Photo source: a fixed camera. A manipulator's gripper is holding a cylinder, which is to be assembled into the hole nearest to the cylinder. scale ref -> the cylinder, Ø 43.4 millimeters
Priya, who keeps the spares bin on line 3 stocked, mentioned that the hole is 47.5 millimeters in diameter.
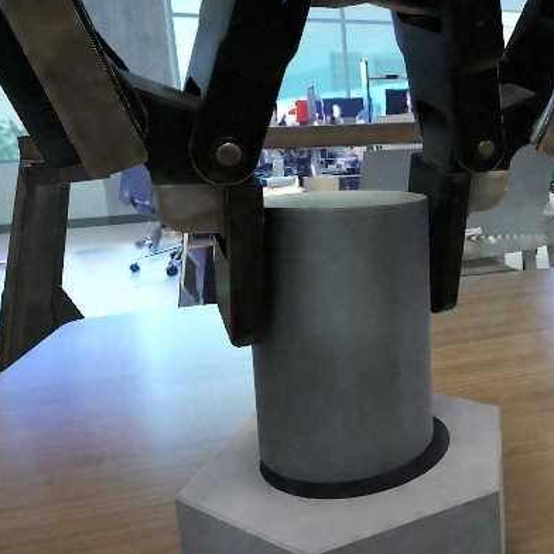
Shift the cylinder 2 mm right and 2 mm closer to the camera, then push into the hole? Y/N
Yes. It's already straight, so go ahead.
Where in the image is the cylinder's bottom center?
(348, 437)
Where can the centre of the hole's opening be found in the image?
(357, 445)
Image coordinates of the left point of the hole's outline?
(259, 460)
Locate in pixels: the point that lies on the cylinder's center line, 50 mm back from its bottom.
(340, 246)
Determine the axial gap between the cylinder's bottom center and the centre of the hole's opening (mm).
2 mm
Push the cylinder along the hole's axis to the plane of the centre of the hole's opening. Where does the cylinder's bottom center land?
(349, 443)
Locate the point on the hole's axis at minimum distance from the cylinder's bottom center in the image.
(357, 439)
